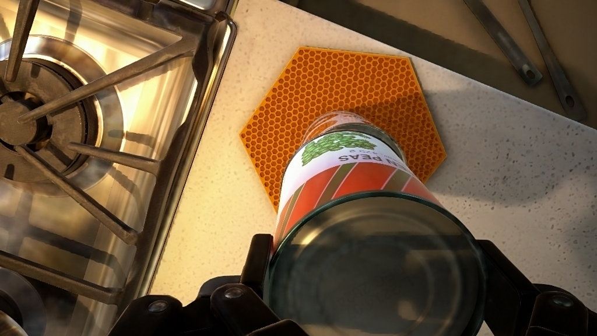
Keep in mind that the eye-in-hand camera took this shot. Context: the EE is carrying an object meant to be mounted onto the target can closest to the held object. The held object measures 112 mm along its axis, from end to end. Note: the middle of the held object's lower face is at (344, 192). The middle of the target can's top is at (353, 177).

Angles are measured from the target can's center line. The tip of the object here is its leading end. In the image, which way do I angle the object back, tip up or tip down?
Tip down
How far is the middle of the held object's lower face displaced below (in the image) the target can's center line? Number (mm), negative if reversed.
0
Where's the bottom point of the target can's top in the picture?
(352, 230)
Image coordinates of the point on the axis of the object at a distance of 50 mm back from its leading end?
(354, 225)
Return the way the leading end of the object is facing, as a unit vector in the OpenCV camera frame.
[0.01, -0.26, 0.96]
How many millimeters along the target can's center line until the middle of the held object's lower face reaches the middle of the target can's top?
Unclear from nearly end-on: roughly 17 to 47 mm. A side view would settle it.
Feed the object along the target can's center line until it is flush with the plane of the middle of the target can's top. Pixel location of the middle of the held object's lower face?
(339, 177)
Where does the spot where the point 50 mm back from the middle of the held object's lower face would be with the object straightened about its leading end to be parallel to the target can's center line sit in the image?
(353, 219)
